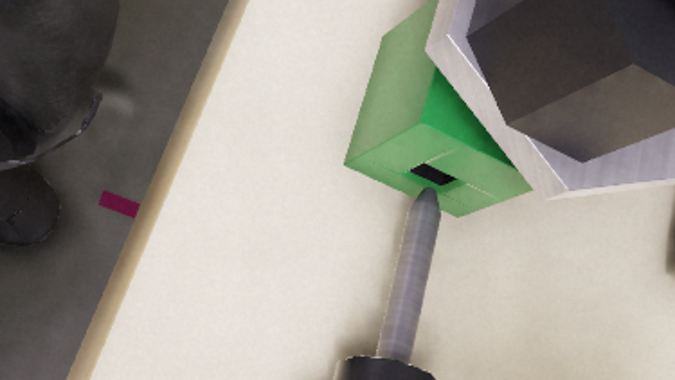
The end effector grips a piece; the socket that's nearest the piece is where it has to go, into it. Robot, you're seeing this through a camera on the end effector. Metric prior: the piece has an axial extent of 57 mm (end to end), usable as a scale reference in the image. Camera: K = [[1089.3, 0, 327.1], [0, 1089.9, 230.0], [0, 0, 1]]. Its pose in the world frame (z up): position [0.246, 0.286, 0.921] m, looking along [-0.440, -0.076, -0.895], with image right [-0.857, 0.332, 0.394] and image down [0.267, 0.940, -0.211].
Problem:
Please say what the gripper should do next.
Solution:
Tilt the piece's tail end 4° left and 3° to the far side, pivoting on its leading end. Then push it straight in.
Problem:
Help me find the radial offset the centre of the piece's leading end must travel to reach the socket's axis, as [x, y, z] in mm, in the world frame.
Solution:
[0.0, 0.0, -0.1]
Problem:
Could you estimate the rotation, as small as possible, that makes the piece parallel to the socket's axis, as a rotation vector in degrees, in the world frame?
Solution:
[-3, 3, -2]
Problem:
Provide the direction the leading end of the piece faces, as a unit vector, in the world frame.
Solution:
[-0.60, -0.80, -0.06]
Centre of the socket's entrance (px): (433, 177)
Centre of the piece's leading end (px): (430, 188)
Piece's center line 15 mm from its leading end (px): (410, 280)
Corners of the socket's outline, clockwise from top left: (406, 174), (425, 164), (460, 180), (440, 190)
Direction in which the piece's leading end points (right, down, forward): [0.23, -0.90, 0.37]
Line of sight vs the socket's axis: 67°
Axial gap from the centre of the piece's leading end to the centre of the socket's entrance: 2.0 mm
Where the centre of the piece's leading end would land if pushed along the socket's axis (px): (433, 177)
